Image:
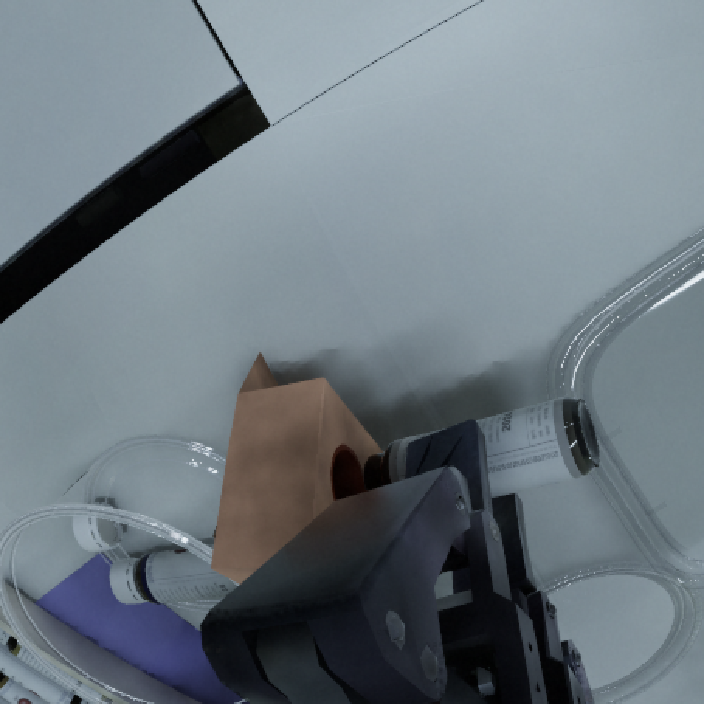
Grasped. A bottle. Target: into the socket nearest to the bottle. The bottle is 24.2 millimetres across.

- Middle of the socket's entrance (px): (350, 488)
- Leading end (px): (379, 481)
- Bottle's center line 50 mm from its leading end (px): (524, 449)
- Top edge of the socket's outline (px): (344, 449)
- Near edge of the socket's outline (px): (334, 490)
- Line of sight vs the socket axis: 68 degrees
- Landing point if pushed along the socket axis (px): (365, 483)
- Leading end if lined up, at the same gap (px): (365, 486)
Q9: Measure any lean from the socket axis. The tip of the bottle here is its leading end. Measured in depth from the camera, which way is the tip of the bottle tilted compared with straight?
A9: Away from the camera
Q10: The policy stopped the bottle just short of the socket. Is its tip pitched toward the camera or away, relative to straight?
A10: Its tip is pitched away from the camera.
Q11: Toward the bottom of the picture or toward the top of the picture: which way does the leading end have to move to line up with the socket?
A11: Down
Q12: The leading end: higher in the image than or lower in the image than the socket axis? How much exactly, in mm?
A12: Higher, 0.9 mm
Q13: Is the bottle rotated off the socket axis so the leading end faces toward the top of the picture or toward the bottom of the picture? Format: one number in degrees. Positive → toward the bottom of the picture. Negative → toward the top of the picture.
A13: 2
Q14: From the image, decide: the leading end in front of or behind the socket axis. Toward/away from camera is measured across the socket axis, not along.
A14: Behind
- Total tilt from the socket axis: 11 degrees
